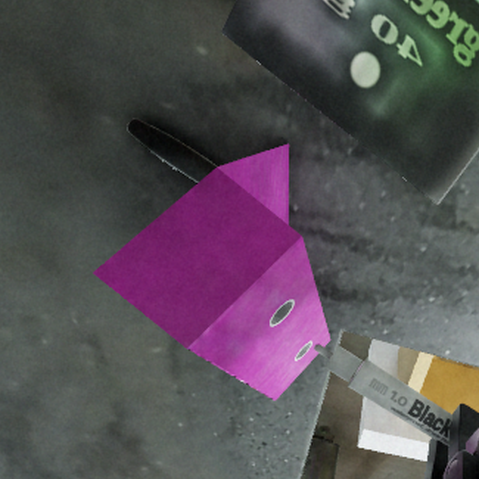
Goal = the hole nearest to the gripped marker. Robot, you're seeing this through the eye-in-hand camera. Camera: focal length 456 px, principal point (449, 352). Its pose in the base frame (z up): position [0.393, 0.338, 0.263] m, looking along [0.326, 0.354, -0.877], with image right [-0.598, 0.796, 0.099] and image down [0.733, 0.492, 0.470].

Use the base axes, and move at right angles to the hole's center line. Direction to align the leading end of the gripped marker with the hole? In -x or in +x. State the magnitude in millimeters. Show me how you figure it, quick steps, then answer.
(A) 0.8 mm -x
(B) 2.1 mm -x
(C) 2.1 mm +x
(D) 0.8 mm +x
Move down in the image ≈ -1.8 mm, along [0.88, -0.17, 0.45]
Move away from the camera ≈ 7.7 mm, along [0.48, 0.32, -0.82]
x: -1.8 × 0.88 + 7.7 × 0.48 = 2.1 mm
Answer: C
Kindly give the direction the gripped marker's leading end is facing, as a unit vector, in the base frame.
[0.02, -0.98, -0.18]
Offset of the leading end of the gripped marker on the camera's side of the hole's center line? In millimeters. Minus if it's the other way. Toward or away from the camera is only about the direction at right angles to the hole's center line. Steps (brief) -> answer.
Leading end at (314, 345), hole at (282, 313)
Gap along the axis ≈ 18.8 mm
Pushed straight in, it lands at (273, 312)
Its miss has a component of 7.0 px towards the camera
Scale that way ≈ 0.91 px/mm
Offset = 7.0 / 0.91 = 7.7 mm
Answer: +7.7
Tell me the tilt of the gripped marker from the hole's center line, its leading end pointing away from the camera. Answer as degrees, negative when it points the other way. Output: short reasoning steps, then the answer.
If it were straight, the gripped marker would be seen about 77° from end-on
It's seen about 87° from end-on
Its back end leans 87 - 77 = 10° away from the camera, so its leading end points towards the camera
Answer: -10
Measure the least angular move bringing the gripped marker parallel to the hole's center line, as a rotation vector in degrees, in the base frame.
[11, 1, -1]
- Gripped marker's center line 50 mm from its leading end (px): (430, 418)
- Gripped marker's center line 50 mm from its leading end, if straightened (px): (423, 433)
